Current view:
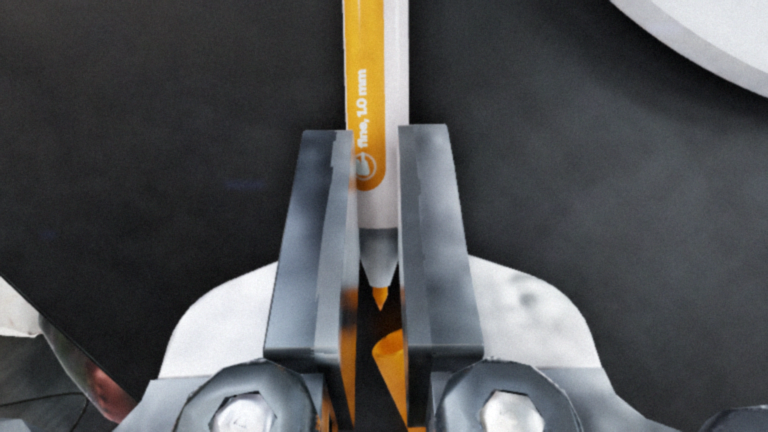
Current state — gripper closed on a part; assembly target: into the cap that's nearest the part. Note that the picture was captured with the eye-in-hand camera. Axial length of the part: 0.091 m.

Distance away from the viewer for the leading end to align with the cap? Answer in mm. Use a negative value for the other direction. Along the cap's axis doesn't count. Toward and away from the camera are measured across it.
3
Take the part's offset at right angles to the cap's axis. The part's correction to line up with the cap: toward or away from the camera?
Away
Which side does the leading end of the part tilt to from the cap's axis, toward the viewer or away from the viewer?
Away
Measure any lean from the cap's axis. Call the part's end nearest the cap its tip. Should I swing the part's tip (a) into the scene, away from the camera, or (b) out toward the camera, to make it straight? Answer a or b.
b
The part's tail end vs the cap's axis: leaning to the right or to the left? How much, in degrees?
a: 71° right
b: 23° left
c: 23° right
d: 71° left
c
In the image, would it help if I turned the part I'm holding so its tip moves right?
Yes
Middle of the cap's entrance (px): [396, 341]
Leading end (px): [380, 311]
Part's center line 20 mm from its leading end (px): [378, 200]
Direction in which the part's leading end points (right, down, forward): [0.02, 0.99, 0.17]
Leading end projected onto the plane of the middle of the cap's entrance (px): [398, 349]
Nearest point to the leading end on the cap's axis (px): [379, 305]
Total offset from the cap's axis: 3 mm
